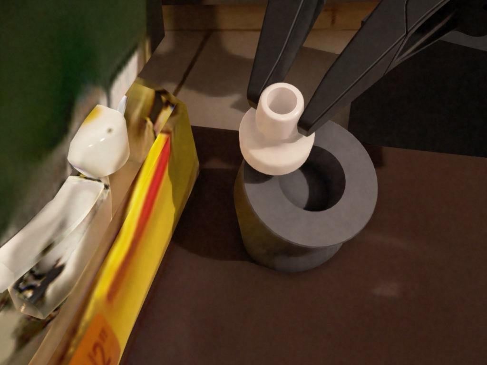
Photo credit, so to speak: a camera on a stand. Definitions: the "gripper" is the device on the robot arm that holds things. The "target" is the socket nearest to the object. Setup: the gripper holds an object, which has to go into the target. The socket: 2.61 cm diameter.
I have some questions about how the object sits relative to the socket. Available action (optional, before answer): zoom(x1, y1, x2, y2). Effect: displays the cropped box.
zoom(100, 0, 400, 300)
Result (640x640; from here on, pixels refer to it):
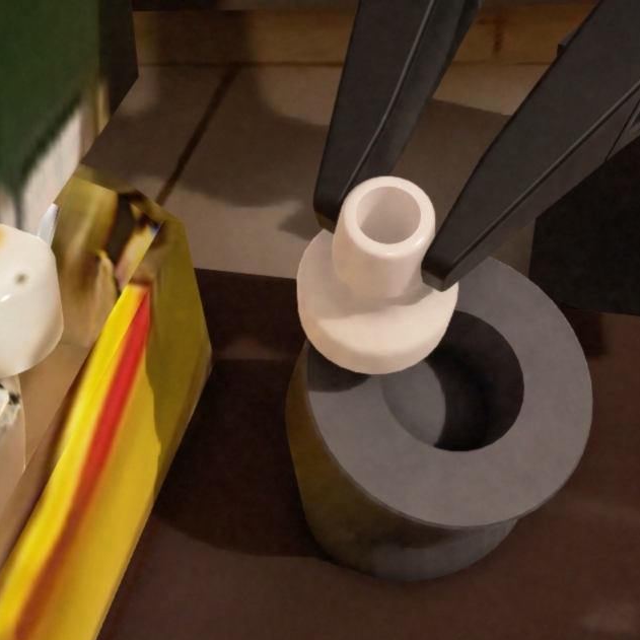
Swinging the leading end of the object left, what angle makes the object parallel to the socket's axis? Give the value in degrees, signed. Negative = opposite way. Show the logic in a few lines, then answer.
Leading end at (374, 303)
20 mm back along its center line: (383, 245)
If it were straight, that would be at (407, 243)
The difference has a component of 23.5 px left
At about 7.05 px/mm, that's 23.5 / 7.05 = 3.3 mm
Its rear end leans asin(3.3 / 20) = 9° that way, so its leading end points right
Answer: 9
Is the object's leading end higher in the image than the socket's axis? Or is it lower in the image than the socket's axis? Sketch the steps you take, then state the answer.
Leading end at (374, 303), socket at (452, 378)
Gap along the axis ≈ 10.2 mm
Pushed straight in, it lands at (360, 328)
Its miss has a component of 45.3 px up in the image
Scale that way ≈ 5.38 px/mm
Offset = 45.3 / 5.38 = 8.4 mm
Answer: higher
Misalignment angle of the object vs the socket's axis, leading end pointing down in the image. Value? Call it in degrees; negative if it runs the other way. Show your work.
Leading end at (374, 303)
20 mm back along its center line: (383, 245)
If it were straight, that would be at (407, 243)
The difference has a component of 2.4 px down in the image
At about 6.44 px/mm, that's 2.4 / 6.44 = 0.4 mm
Its rear end leans asin(0.4 / 20) = 1° that way, so its leading end points up in the image
Answer: -1
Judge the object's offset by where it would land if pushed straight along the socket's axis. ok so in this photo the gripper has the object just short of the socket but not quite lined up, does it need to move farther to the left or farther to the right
farther to the right
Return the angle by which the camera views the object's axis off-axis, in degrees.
24°
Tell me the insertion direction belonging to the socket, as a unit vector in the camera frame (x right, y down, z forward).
[-0.15, 0.32, 0.94]
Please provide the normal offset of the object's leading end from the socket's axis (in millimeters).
18.1 mm
